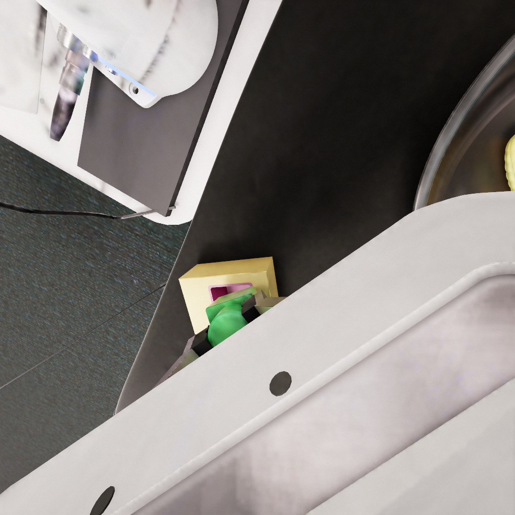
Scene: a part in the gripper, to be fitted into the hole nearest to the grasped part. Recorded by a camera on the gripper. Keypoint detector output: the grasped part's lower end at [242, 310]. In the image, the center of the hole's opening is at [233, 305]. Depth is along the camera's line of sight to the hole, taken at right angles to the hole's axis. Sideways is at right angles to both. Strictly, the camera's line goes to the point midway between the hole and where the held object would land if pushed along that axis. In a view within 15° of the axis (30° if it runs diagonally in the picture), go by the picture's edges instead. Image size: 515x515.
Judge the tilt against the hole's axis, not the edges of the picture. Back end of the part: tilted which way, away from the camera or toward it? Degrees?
Toward the camera, 21°
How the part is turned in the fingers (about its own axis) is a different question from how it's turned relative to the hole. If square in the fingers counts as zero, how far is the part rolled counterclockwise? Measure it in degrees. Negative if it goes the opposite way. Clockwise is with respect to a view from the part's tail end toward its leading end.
-16
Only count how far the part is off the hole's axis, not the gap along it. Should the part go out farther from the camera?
Yes
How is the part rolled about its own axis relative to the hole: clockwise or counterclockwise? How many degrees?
11° counterclockwise
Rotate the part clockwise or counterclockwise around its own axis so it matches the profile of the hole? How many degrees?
11° clockwise
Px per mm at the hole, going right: 1.2
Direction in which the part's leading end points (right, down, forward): [0.04, 0.01, 1.00]
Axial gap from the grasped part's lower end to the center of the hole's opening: 9 mm
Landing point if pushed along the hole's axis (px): [244, 304]
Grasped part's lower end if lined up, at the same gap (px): [230, 311]
